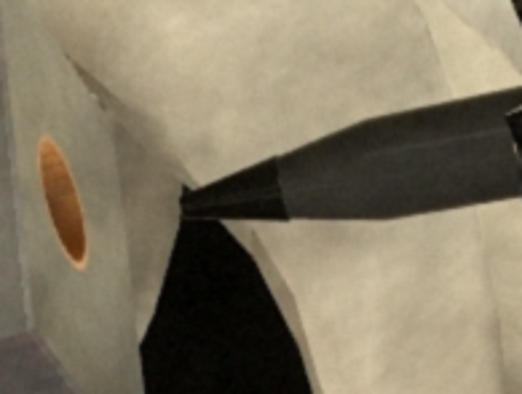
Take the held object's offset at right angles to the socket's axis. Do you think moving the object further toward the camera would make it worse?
No
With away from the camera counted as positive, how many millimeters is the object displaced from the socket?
6 mm
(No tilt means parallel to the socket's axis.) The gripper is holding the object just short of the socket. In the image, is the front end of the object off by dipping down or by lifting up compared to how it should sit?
up
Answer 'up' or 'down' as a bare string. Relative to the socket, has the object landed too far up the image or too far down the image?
down
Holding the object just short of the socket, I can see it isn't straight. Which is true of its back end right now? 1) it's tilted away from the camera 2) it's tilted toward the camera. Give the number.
1
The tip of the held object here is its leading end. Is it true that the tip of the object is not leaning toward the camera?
No
